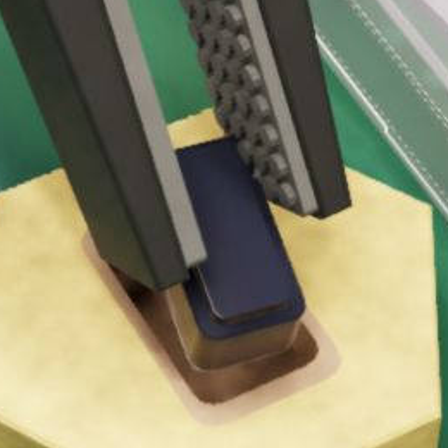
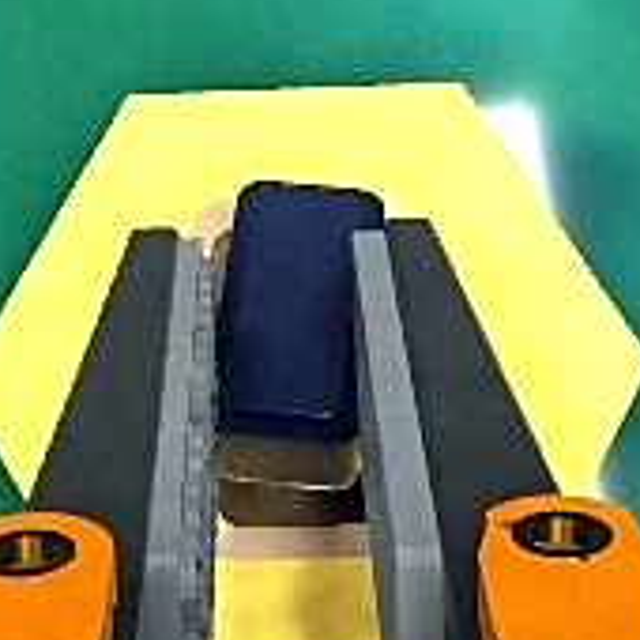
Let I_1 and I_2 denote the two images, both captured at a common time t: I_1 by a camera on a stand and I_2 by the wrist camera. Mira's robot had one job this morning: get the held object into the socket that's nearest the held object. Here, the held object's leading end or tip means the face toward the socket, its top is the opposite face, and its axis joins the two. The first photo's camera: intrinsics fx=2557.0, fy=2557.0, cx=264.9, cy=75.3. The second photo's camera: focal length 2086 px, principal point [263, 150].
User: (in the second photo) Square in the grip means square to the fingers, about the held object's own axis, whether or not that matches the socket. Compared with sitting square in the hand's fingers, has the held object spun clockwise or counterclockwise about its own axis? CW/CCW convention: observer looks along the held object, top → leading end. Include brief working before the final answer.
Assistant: Across its leading end, its midline runs from [226, 350] to [372, 366]
Square in the fingers, that would run from [225, 361] to [372, 355]
So it's rolled about 9° clockwise
Final answer: clockwise

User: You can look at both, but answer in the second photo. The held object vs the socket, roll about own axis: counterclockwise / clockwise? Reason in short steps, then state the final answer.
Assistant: Across its leading end, its midline runs from [226, 350] to [372, 366]
Matched to the socket, that would run from [225, 361] to [372, 356]
So it's rolled about 9° clockwise
Final answer: clockwise

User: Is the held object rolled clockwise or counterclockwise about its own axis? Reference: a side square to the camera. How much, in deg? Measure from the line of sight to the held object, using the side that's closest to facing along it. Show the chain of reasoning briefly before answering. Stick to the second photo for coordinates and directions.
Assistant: Across its leading end, its midline runs from [226, 350] to [372, 366]
Square to the camera, that would run from [225, 362] to [372, 354]
So it's rolled about 10° clockwise
Final answer: clockwise, 10°

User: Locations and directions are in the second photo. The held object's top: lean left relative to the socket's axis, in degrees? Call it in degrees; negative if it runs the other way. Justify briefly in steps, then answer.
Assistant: Leading end at [299, 358]
10 mm back along its center line: [296, 311]
If it were straight, that would be at [296, 336]
The difference has a component of 0.2 px left
At about 10.67 px/mm, that's 0.2 / 10.67 = 0.0 mm
Its top leans asin(0.0 / 10) = 0° that way
Final answer: 0

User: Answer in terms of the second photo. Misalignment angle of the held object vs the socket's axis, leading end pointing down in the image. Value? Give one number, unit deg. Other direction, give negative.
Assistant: +14

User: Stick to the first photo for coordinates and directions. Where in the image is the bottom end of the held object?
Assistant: [212, 272]

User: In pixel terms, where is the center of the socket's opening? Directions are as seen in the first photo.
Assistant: [209, 299]

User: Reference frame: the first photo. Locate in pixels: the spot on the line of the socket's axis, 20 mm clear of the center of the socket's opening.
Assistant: [210, 203]

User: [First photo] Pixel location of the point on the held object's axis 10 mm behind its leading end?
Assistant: [222, 238]

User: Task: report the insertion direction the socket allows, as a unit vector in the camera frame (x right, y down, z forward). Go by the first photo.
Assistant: [-0.03, 0.67, 0.74]

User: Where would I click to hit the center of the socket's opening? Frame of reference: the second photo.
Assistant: [303, 371]

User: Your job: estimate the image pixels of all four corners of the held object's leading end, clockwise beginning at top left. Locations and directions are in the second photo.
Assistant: [245, 231], [386, 245], [357, 495], [205, 478]

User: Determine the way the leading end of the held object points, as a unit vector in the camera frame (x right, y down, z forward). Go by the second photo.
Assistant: [0.04, 0.52, 0.85]

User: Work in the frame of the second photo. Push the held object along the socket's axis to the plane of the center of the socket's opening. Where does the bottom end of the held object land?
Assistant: [300, 370]

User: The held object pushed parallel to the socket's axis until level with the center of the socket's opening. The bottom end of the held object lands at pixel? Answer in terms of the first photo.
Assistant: [211, 299]

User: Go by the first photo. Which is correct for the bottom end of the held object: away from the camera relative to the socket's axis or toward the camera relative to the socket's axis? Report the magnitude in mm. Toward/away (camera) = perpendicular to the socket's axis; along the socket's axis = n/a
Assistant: 0.0 mm
